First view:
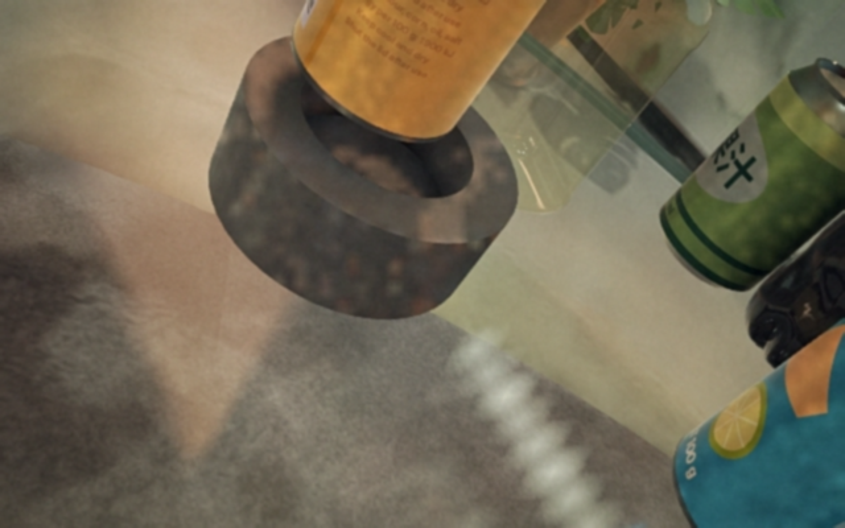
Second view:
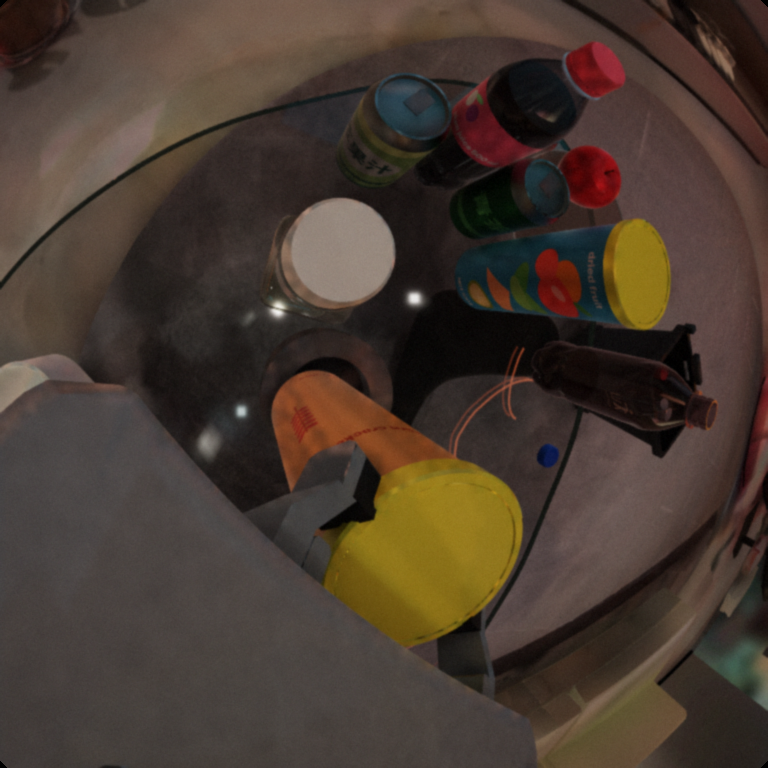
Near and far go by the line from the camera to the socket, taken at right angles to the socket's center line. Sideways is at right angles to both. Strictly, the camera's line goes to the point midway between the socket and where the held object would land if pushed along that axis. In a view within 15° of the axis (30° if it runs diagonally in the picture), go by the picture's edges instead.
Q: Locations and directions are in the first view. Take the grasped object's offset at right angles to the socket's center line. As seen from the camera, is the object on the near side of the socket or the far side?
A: far

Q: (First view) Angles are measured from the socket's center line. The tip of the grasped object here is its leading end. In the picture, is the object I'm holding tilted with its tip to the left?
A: Yes

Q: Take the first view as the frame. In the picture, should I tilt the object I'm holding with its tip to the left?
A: No

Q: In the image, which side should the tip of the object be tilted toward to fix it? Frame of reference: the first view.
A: Right

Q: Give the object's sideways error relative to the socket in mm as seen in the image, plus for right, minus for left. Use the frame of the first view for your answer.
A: -13.8 mm

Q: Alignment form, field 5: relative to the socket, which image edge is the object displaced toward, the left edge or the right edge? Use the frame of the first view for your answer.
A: Left edge
